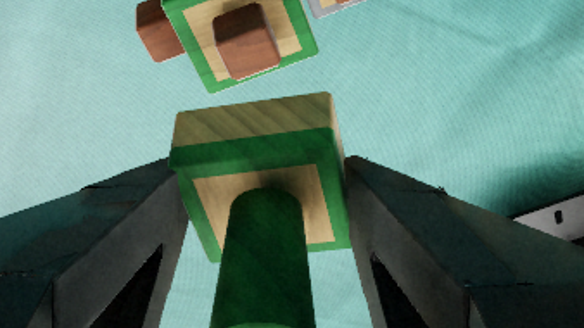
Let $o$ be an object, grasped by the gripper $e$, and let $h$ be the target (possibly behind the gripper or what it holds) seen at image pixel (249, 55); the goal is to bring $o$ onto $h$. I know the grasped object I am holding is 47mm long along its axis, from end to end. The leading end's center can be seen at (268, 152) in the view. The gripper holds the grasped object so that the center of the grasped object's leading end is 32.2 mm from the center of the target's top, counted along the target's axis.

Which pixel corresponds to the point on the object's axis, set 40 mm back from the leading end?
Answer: (263, 321)
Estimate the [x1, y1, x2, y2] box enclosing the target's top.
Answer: [214, 25, 282, 84]
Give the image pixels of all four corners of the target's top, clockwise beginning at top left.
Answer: (214, 45), (264, 25), (282, 66), (234, 84)
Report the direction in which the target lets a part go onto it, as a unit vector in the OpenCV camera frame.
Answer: [-0.15, -0.60, 0.78]
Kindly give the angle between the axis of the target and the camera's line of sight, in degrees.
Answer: 35°
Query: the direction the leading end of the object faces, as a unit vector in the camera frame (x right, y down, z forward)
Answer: [0.01, -0.68, 0.73]
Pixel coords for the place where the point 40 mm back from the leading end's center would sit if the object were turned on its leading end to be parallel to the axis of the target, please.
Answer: (301, 306)
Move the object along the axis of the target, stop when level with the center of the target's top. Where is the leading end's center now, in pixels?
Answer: (249, 65)
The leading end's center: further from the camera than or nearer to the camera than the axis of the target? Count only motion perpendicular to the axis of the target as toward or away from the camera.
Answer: Further
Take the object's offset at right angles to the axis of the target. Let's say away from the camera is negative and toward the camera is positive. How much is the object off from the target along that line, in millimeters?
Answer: -3 mm
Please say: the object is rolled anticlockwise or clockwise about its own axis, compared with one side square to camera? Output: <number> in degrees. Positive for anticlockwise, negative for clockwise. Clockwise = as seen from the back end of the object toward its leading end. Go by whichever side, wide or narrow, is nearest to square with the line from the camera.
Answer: 13
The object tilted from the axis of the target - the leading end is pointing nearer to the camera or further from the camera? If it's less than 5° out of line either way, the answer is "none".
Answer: none
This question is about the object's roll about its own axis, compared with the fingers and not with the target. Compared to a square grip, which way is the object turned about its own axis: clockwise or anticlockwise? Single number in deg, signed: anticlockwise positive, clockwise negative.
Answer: 12
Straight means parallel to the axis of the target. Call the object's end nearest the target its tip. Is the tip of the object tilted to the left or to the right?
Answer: The tip is tilted to the right.
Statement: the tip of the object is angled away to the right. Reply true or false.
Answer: true
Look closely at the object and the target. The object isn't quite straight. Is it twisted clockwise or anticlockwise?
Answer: clockwise
